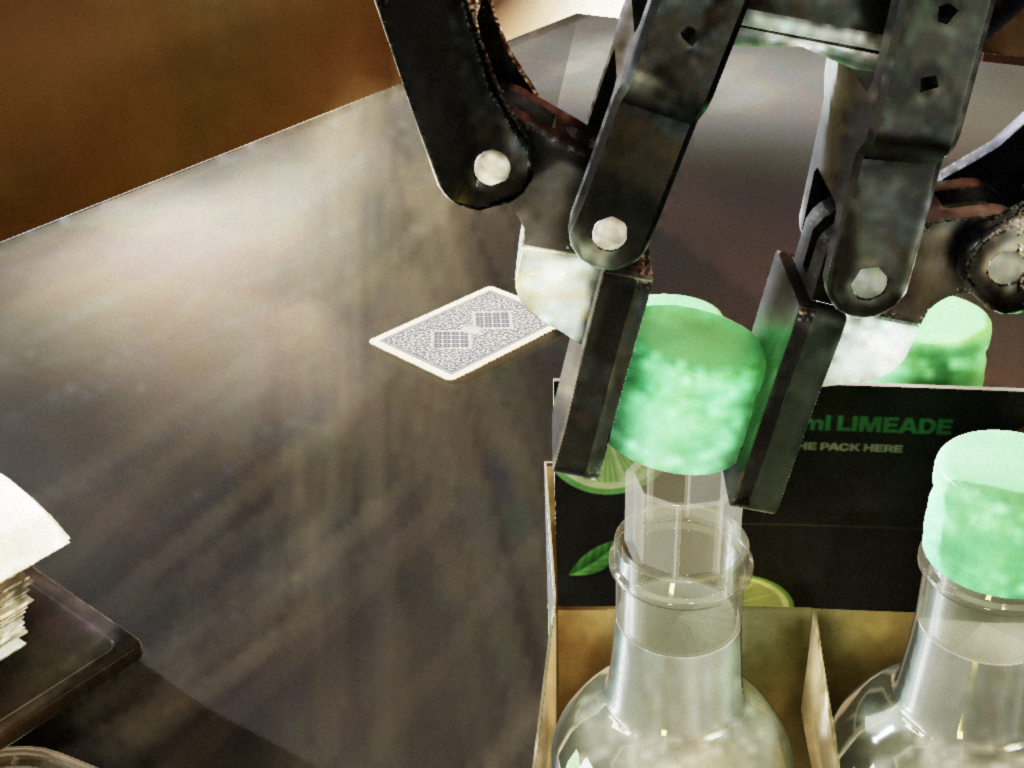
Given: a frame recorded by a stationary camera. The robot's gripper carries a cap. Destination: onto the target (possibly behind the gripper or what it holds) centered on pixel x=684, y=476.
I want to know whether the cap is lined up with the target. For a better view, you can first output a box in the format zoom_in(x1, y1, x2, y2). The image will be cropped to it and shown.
zoom_in(560, 310, 820, 570)
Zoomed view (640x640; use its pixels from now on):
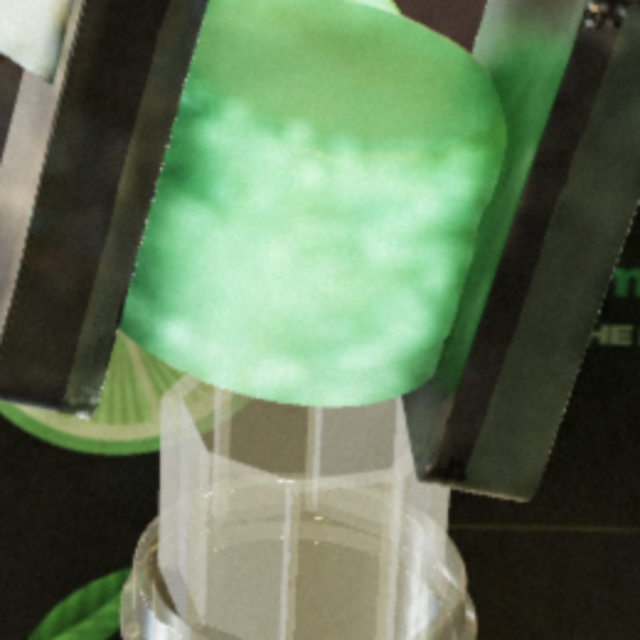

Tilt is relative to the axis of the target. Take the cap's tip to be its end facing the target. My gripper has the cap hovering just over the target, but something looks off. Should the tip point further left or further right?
Further right.

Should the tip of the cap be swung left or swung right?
It should be swung right.

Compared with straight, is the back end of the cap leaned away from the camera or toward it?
Away from the camera

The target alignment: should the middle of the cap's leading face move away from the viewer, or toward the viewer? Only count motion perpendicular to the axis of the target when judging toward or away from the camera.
Away

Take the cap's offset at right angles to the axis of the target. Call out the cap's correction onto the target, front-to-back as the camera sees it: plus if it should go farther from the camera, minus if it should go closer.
+1.9 mm

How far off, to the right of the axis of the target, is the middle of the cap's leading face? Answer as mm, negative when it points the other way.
-3.2

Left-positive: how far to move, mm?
-3.2 mm
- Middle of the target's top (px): (306, 410)
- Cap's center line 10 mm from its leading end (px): (299, 178)
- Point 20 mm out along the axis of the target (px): (318, 161)
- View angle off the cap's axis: 60.6°
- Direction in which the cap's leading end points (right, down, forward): [-0.17, 0.86, 0.48]
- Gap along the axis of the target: 9.8 mm
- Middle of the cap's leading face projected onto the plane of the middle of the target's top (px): (260, 423)
